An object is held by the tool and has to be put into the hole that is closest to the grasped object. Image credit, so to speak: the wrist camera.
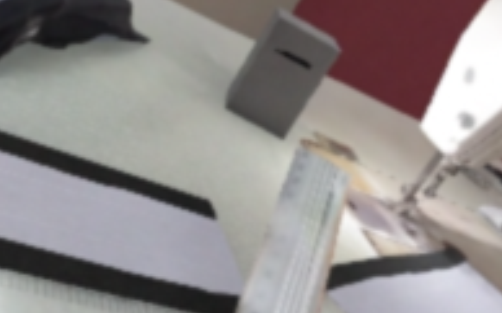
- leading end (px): (325, 160)
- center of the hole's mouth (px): (293, 57)
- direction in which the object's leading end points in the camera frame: [0.32, -0.55, 0.77]
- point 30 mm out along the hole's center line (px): (296, 68)
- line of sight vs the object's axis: 38°
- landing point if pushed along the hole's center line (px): (294, 53)

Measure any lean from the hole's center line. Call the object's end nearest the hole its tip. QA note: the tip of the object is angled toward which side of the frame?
Right

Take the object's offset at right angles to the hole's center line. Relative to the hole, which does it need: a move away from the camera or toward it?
away

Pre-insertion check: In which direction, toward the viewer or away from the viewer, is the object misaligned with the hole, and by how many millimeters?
Toward the viewer, 3.3 mm

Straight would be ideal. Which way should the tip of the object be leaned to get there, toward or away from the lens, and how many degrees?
Away from the lens, 8°

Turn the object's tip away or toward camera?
away
